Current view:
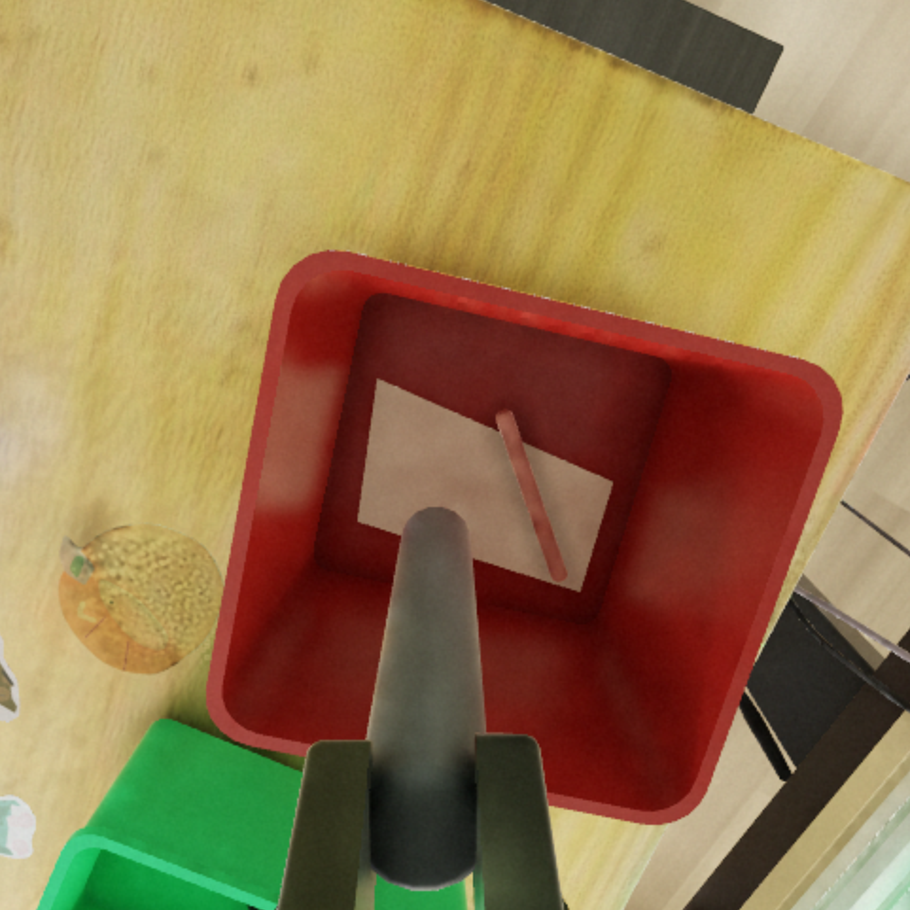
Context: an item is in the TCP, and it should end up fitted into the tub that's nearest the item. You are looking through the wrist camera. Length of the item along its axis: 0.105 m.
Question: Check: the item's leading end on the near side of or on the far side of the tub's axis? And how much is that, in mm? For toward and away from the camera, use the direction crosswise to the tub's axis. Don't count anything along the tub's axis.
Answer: 13.2 mm to the near side
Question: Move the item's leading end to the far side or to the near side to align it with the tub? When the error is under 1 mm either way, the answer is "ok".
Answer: Far side
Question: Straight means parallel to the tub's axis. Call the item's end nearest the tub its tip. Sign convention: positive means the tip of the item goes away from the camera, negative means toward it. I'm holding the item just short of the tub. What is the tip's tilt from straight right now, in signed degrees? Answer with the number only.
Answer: 2
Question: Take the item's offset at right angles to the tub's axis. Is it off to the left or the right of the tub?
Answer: left
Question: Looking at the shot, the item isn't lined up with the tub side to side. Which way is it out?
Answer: Left
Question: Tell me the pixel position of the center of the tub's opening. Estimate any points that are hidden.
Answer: (508, 563)
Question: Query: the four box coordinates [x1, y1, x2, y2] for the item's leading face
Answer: [402, 504, 469, 569]
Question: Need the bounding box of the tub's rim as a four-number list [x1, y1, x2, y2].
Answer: [217, 258, 839, 818]
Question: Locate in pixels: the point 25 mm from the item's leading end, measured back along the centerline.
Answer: (434, 576)
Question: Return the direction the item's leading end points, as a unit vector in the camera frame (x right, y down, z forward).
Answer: [0.02, -0.23, 0.97]
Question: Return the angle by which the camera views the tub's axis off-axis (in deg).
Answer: 22
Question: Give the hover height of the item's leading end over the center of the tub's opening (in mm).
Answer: 13.6
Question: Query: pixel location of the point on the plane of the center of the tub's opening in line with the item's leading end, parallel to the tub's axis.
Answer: (437, 518)
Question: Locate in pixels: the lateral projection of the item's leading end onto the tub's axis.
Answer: (512, 584)
